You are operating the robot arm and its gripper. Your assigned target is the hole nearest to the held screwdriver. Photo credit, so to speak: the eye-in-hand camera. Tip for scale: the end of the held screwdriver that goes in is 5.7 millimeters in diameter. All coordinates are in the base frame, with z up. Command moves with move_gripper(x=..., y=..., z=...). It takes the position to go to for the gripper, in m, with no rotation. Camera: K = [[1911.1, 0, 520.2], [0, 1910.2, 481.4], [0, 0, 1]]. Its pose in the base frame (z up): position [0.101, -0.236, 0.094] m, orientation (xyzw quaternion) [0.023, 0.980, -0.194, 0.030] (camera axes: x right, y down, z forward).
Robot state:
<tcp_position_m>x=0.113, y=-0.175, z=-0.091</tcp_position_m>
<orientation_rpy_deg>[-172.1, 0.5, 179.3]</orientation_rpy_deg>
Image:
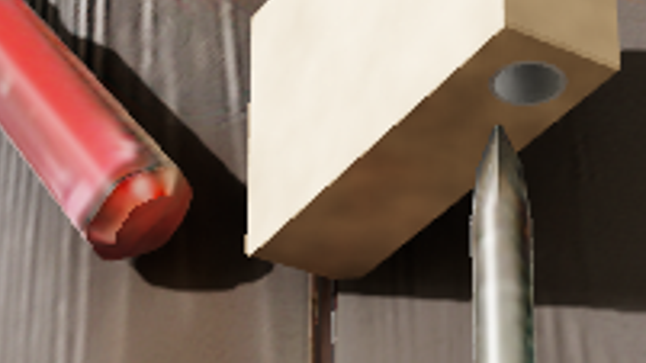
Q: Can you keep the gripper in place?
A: move_gripper(x=0.113, y=-0.175, z=-0.091)
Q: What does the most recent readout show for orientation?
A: [-172.1, 0.5, 179.3]
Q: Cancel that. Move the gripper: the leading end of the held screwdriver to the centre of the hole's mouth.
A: move_gripper(x=0.110, y=-0.181, z=-0.093)
